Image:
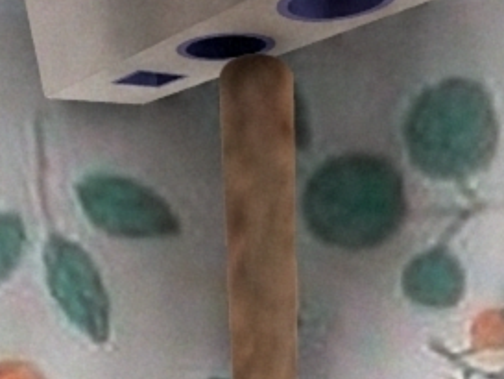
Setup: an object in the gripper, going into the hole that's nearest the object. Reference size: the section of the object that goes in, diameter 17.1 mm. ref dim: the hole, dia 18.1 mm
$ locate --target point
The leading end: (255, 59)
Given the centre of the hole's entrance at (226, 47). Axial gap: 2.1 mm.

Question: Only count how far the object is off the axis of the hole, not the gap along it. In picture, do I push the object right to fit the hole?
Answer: No
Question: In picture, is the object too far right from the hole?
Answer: Yes
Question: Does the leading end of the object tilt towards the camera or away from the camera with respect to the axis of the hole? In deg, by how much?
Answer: Away, 8.3 degrees
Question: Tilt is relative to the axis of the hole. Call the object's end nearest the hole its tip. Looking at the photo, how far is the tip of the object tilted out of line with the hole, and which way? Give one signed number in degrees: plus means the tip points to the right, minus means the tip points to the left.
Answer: 3.3°
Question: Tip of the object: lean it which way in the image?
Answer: Left
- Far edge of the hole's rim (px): (228, 58)
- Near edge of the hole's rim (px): (224, 35)
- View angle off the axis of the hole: 77.0 degrees
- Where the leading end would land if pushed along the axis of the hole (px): (254, 48)
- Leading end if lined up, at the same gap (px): (227, 59)
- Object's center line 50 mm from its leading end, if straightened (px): (273, 285)
